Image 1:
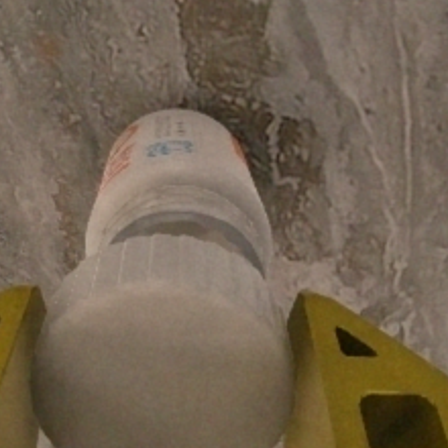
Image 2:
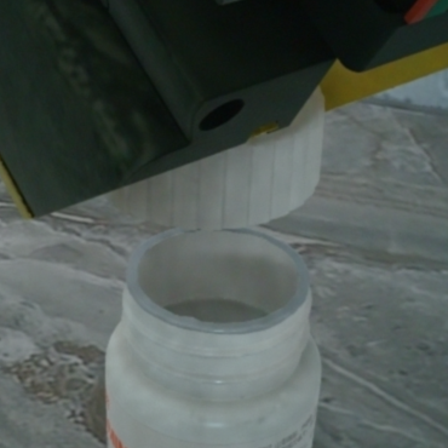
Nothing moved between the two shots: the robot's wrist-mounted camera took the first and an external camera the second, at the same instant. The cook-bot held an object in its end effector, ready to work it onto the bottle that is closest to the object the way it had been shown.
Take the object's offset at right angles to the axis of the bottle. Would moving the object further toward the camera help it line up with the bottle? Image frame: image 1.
No

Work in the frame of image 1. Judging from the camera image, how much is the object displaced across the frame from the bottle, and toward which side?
2.8 mm toward the left

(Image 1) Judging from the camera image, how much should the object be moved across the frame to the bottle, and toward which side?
2.8 mm toward the right
